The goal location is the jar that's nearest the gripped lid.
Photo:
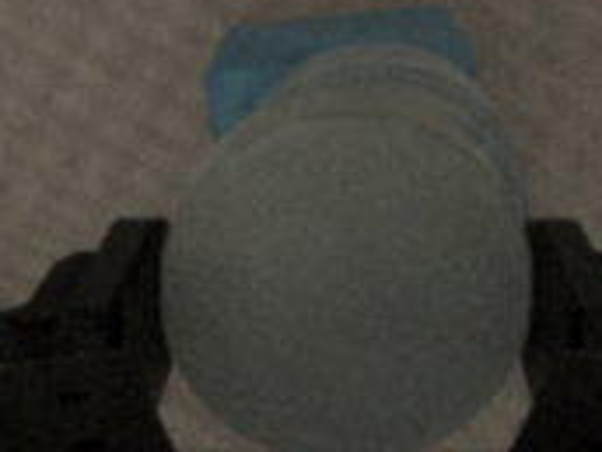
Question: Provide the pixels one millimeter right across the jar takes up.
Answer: 6.4
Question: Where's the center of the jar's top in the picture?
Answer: (382, 241)
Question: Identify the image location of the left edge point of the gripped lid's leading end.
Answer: (174, 266)
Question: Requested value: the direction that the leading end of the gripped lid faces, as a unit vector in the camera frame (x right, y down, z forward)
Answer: [-0.02, -0.28, 0.96]
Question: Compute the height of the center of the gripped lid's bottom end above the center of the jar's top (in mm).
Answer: 12.3
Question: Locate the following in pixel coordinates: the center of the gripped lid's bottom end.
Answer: (346, 254)
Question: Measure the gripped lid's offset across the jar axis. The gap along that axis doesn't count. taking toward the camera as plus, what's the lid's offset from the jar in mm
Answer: +2.5 mm
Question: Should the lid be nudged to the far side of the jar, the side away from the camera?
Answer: Yes
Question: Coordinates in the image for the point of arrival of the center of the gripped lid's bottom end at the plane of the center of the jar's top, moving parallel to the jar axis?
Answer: (345, 228)
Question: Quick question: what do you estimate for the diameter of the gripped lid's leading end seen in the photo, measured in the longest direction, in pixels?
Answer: 344
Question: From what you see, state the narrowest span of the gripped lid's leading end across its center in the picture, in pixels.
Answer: 323
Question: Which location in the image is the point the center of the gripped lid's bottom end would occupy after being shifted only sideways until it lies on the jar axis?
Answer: (385, 267)
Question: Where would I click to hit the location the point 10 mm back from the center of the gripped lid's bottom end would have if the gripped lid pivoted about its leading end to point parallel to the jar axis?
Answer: (346, 277)
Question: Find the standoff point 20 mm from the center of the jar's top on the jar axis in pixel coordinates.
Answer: (387, 285)
